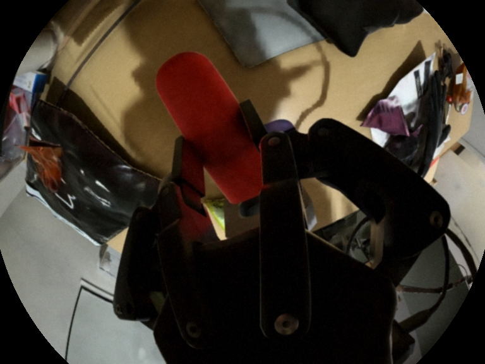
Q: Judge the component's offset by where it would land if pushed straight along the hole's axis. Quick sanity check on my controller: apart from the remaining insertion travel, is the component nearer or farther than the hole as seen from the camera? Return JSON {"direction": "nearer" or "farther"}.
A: {"direction": "nearer"}
